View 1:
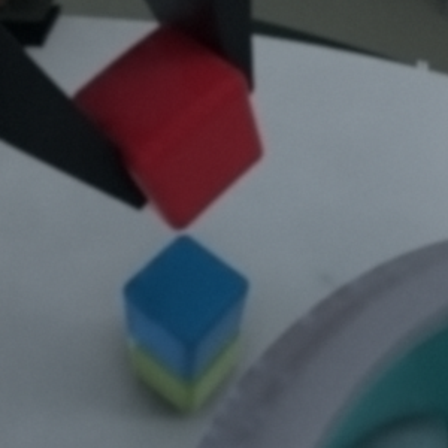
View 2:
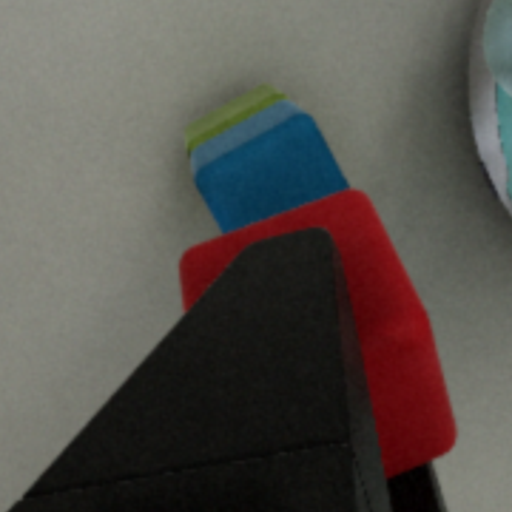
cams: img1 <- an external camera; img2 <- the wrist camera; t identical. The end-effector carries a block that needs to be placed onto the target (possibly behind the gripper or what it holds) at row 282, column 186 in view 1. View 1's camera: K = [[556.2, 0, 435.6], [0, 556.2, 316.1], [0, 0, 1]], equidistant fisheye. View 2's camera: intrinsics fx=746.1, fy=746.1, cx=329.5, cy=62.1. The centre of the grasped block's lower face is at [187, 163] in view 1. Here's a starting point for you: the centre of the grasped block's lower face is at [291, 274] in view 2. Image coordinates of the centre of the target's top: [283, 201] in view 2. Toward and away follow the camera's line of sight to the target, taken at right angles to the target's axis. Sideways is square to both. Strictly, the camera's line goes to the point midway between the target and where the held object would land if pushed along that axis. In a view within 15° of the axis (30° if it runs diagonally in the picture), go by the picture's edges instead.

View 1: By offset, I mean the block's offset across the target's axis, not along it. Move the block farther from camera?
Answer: No

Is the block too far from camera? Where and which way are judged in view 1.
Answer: Yes

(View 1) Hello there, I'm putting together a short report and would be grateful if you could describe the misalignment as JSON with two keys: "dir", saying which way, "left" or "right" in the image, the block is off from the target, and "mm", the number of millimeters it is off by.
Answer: {"dir": "left", "mm": 2.1}

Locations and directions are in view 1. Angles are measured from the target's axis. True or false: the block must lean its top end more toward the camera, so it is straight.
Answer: False

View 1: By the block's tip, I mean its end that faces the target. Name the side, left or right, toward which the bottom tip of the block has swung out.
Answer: right

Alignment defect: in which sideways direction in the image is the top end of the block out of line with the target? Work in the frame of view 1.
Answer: Left

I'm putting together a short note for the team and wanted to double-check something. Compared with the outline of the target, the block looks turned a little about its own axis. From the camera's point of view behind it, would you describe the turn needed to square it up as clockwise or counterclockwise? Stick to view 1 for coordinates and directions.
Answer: Counterclockwise
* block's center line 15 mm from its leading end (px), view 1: [166, 120]
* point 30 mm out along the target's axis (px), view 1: [192, 205]
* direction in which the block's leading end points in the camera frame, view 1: [-0.11, 0.30, 0.95]
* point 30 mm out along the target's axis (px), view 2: [314, 252]
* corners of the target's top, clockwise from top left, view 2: [194, 178], [309, 113], [367, 224], [257, 290]
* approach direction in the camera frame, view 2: [-0.22, -0.07, 0.97]
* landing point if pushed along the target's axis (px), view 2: [257, 204]
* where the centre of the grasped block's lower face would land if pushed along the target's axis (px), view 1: [179, 267]

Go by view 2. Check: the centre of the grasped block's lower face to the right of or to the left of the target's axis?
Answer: left

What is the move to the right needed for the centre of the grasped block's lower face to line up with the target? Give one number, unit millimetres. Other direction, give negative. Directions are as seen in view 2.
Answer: 4.4
